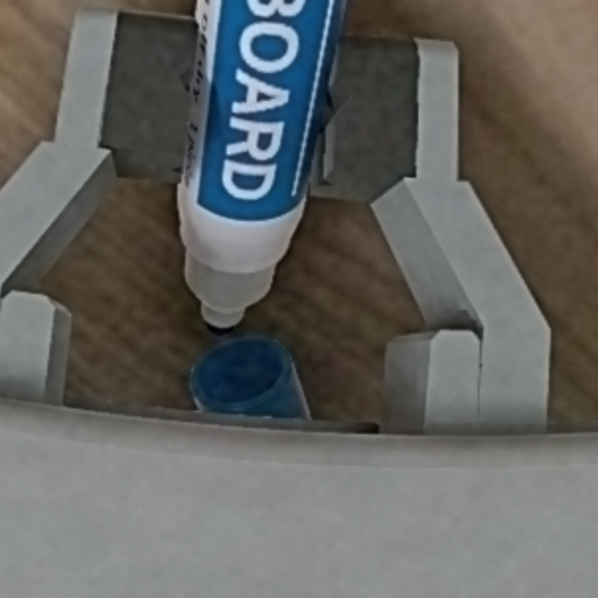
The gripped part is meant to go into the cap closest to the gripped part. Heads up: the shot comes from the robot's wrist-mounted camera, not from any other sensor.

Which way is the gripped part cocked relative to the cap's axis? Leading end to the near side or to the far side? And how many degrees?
14° to the far side
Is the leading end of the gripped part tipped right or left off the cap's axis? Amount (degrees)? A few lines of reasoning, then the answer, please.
Leading end at [218, 335]
50 mm back along its center line: [257, 90]
If it were straight, that would be at [121, 68]
The difference has a component of 117.3 px right
At about 7.76 px/mm, that's 117.3 / 7.76 = 15.1 mm
Its rear end leans asin(15.1 / 50) = 18° that way, so its leading end points left
=> 18° left
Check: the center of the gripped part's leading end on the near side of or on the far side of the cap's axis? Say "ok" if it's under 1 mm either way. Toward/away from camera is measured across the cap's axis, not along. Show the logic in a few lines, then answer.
Leading end at [218, 335], cap at [240, 371]
Gap along the axis ≈ 10.6 mm
Pushed straight in, it lands at [234, 379]
Its miss has a component of 5.8 px to the near side
Scale that way ≈ 4.11 px/mm
Offset = 5.8 / 4.11 = 1.4 mm
=> Near side
